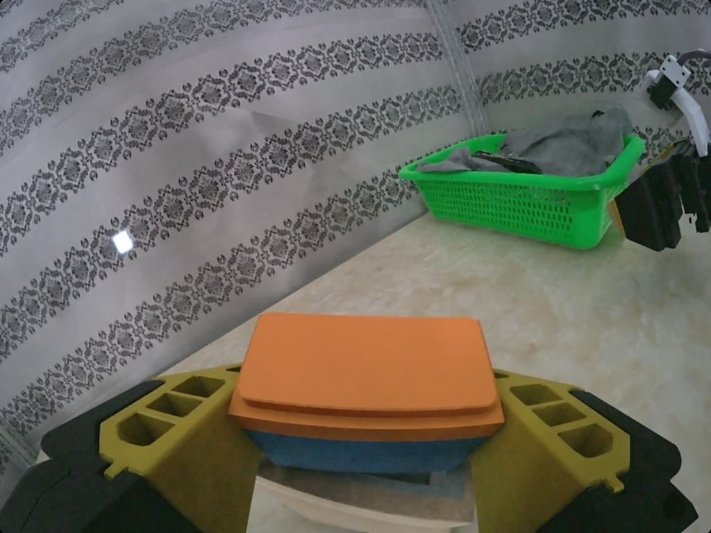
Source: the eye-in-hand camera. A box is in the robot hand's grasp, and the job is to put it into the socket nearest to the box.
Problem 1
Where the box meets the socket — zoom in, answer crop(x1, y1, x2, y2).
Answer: crop(180, 233, 480, 533)
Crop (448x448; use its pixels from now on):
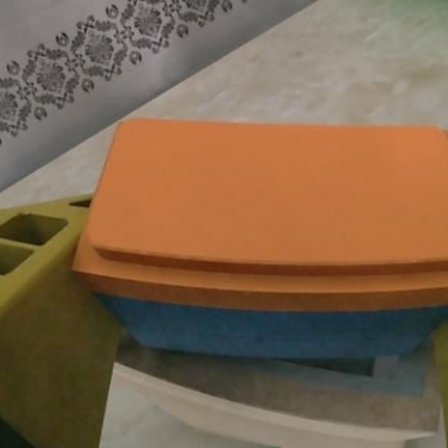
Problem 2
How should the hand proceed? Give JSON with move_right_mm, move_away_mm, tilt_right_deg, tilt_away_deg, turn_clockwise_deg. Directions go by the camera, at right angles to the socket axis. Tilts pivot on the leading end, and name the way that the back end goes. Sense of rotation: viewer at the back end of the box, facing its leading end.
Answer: {"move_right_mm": -0.1, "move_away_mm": 3.1, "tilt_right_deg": 1, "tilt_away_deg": 0, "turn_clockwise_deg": 12}
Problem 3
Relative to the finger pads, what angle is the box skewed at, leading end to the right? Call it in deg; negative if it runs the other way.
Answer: 0.3
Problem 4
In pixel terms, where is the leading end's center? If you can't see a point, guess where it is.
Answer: [276, 298]
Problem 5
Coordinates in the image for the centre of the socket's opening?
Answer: [276, 292]
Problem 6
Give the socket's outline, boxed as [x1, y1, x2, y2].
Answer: [130, 207, 410, 380]
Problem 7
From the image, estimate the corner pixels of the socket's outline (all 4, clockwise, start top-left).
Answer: [178, 207], [410, 255], [394, 380], [130, 316]
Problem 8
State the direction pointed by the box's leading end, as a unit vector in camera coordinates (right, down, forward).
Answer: [0.01, 0.77, 0.63]
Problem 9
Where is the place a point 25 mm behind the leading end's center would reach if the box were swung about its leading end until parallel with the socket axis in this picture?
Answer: [280, 259]
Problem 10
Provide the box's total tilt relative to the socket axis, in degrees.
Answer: 0.8
